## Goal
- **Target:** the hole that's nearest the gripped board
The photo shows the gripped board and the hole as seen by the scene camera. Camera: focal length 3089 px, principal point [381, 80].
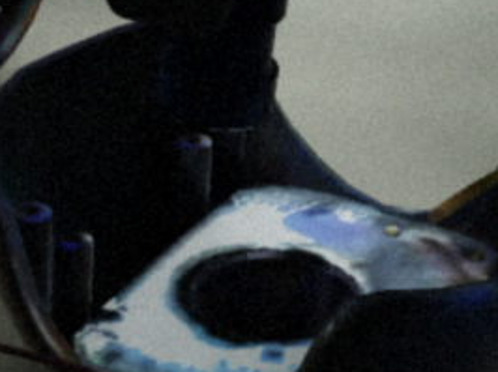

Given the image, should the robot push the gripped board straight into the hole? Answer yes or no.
No. Tilt the gripped board's rear end 4° left, pivoting on its bottom. Shift the gripped board 10.6 mm right and 3.0 mm toward the camera. Then guide it straight in.
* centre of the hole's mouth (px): [278, 293]
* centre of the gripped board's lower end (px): [213, 104]
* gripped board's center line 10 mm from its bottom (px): [222, 38]
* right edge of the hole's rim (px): [364, 299]
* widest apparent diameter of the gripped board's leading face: 119 px
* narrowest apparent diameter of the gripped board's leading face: 55 px
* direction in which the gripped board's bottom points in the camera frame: [-0.15, 0.88, 0.45]
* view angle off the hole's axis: 59°
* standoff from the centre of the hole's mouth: 27.2 mm
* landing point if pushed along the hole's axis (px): [202, 277]
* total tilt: 4°
